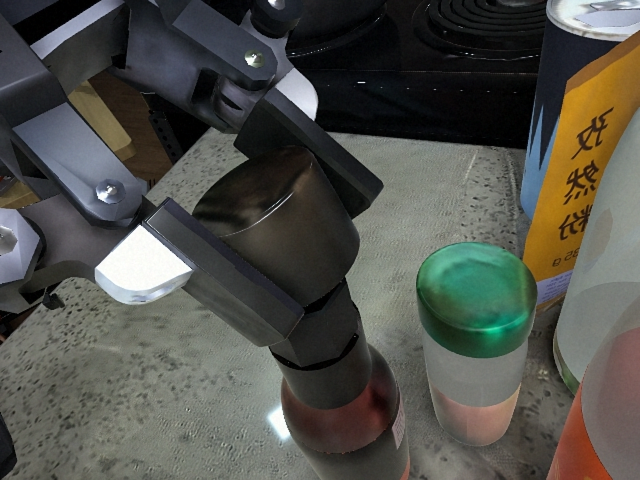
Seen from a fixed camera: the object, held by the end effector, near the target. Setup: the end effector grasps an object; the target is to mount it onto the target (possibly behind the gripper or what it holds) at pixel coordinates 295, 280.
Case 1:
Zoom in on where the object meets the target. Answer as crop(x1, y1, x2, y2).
crop(160, 140, 410, 390)
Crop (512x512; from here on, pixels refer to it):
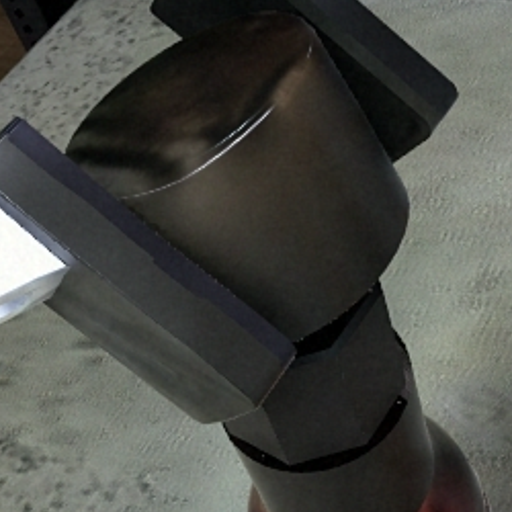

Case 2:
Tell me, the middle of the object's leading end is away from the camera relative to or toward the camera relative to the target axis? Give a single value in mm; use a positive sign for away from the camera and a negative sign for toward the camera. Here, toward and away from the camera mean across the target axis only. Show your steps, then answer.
Lower end at (287, 251), target at (277, 288)
Gap along the axis ≈ 8.7 mm
Pushed straight on, it lands at (302, 293)
Its miss has a component of 13.4 px toward the camera
Scale that way ≈ 5.67 px/mm
Offset = 13.4 / 5.67 = 2.4 mm
Answer: -2.4

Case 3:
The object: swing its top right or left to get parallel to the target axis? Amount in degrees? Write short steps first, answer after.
Lower end at (287, 251)
20 mm back along its center line: (204, 132)
If it were straight, that would be at (247, 135)
The difference has a component of 39.3 px left
At about 8.85 px/mm, that's 39.3 / 8.85 = 4.4 mm
Its top leans asin(4.4 / 20) = 13° that way, so its lower end points right
Answer: Right, 13°

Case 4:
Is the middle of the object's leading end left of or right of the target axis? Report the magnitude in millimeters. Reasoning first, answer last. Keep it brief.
Lower end at (287, 251), target at (277, 288)
Gap along the axis ≈ 8.7 mm
Pushed straight on, it lands at (302, 293)
Its miss has a component of 22.2 px right
Scale that way ≈ 7.5 px/mm
Offset = 22.2 / 7.5 = 3.0 mm
Answer: Right, 3.0 mm

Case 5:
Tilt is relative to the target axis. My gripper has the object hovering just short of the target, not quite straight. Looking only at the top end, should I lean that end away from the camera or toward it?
Toward the camera.

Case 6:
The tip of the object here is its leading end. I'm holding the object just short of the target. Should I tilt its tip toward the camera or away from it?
Away from the camera.

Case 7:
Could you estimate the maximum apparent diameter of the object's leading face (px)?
269 px

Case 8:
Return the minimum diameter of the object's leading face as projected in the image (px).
150 px

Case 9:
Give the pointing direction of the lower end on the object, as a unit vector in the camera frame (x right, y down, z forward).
[0.46, 0.71, 0.53]
